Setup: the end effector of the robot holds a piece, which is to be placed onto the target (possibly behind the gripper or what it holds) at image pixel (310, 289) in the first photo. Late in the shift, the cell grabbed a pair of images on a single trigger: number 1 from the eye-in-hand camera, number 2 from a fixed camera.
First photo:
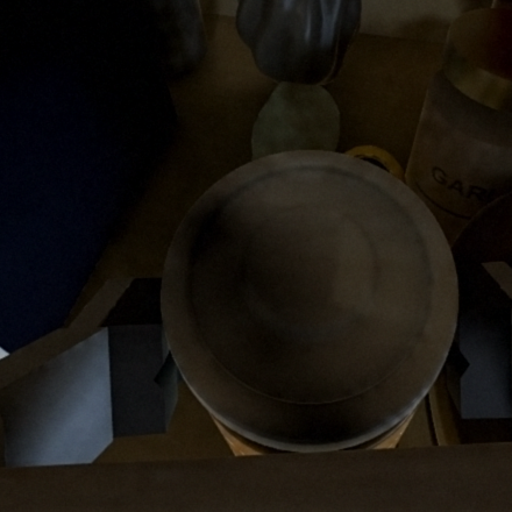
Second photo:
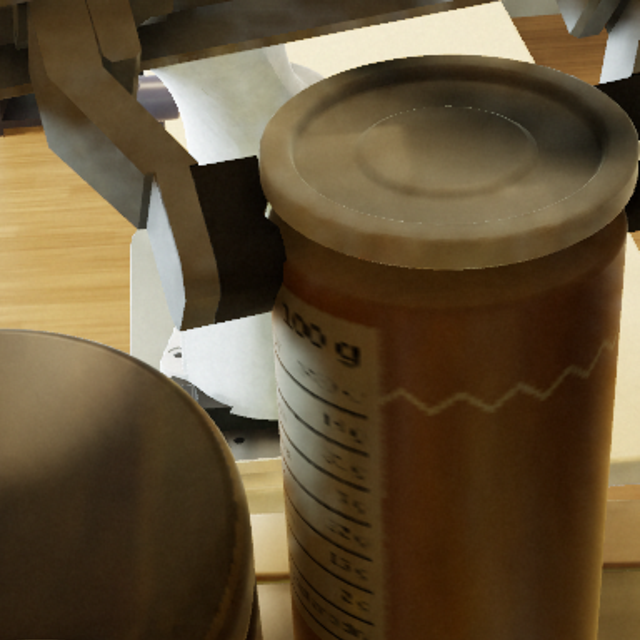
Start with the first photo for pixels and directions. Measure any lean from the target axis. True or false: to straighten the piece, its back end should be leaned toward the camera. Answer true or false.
true
